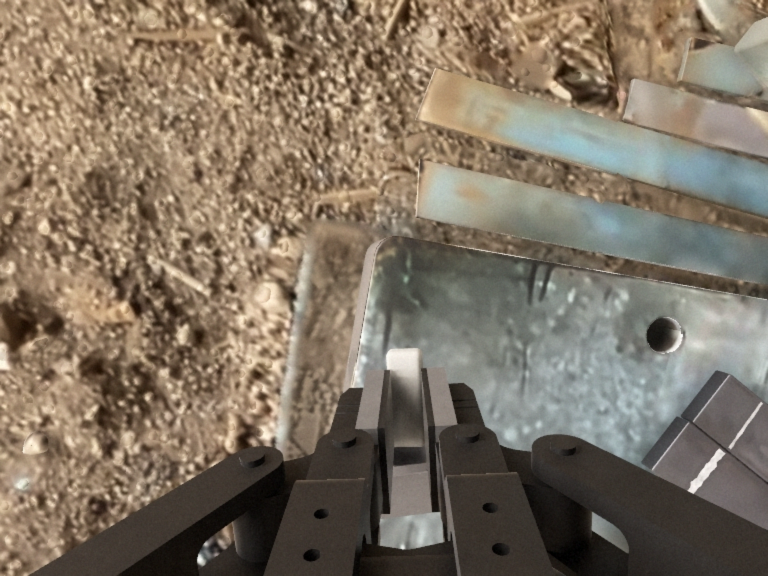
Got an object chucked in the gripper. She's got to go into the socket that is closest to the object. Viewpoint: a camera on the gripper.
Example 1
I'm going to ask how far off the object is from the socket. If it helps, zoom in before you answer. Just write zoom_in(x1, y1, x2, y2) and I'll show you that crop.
zoom_in(320, 290, 540, 510)
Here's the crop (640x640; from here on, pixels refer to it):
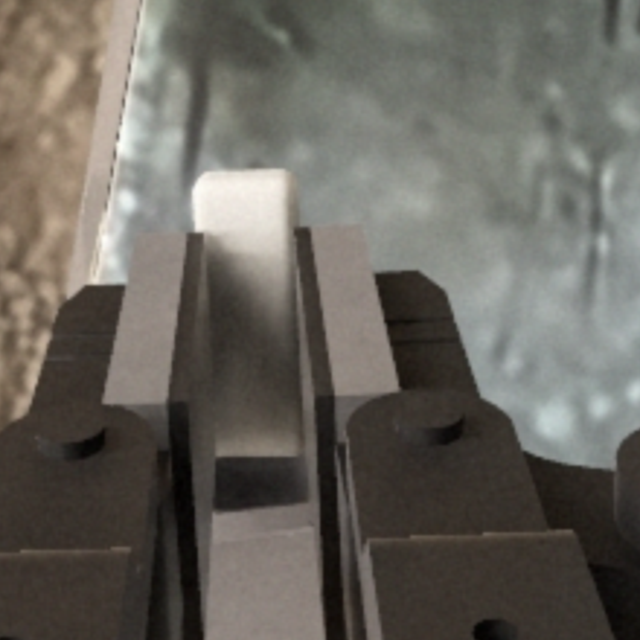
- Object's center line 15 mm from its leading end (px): (251, 303)
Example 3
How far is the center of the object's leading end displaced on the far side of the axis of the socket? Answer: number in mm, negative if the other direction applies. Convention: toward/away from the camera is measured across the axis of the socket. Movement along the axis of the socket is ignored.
-2.6
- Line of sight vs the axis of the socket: 40°
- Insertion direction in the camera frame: [0.06, 0.84, 0.54]
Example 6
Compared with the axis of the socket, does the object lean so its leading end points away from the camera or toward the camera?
Toward
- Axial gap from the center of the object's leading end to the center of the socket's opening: 7.6 mm
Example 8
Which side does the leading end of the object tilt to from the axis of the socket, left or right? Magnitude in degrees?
0°
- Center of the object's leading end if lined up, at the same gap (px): (254, 429)
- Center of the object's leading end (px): (259, 449)
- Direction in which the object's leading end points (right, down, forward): [0.06, 0.99, 0.10]
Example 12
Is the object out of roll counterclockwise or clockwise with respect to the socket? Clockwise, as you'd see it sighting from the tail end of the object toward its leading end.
Clockwise
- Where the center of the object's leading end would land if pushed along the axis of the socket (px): (262, 500)
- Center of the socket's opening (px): (257, 479)
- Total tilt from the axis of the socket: 27°
